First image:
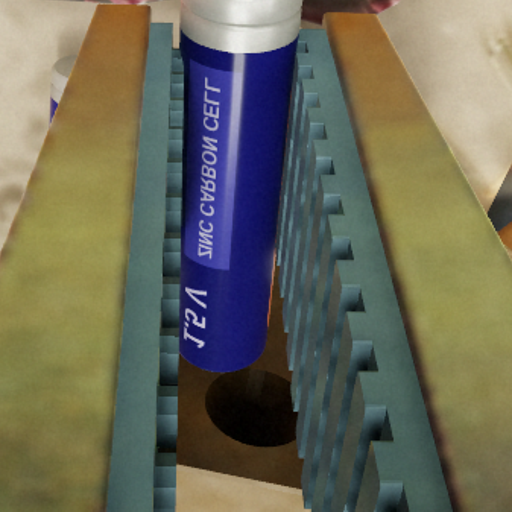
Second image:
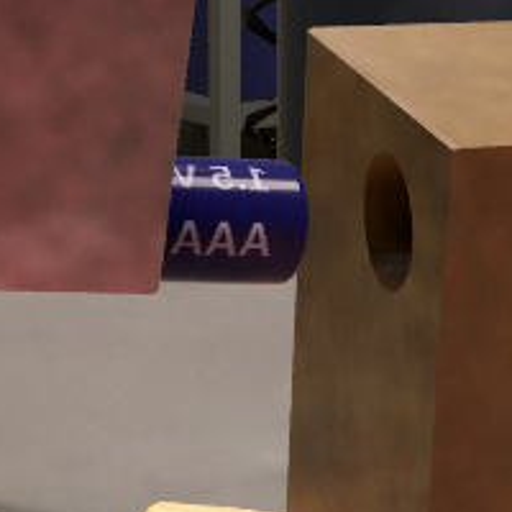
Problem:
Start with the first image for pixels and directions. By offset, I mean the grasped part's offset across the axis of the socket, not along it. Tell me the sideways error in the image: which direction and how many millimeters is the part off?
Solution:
Left, 5.7 mm
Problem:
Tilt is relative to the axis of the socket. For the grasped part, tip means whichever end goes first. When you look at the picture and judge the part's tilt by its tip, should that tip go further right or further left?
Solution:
The tip should go further left.
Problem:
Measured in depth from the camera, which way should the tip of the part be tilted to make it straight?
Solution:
Toward the camera
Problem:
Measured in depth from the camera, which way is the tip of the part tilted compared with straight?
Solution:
Away from the camera
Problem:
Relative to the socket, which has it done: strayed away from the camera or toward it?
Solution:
toward
